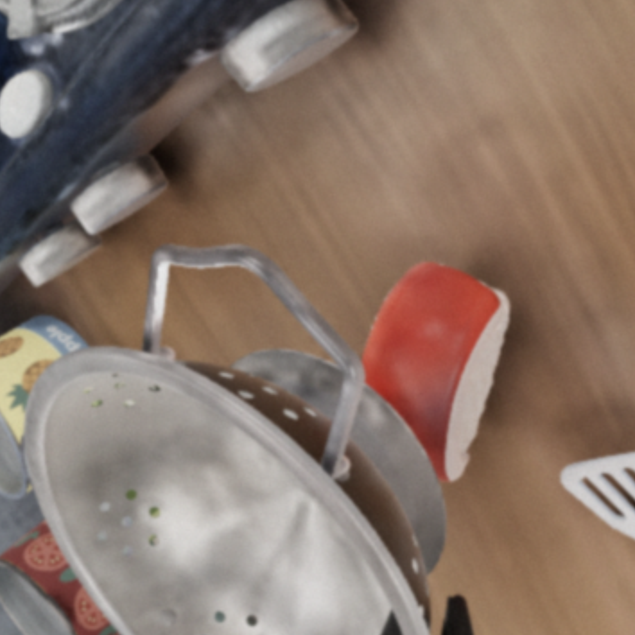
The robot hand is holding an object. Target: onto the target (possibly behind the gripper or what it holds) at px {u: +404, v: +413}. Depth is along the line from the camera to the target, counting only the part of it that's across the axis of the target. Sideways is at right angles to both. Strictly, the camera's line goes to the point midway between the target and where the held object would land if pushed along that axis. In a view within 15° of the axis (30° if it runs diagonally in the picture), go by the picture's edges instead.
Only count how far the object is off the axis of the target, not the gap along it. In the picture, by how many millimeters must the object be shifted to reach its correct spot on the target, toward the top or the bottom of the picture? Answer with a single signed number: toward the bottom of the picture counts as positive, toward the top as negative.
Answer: +2.5 mm
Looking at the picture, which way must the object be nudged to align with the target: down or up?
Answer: Down
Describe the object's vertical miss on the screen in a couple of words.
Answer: Too far up
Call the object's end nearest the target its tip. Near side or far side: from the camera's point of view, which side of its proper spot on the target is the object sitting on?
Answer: Near side
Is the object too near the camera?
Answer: Yes
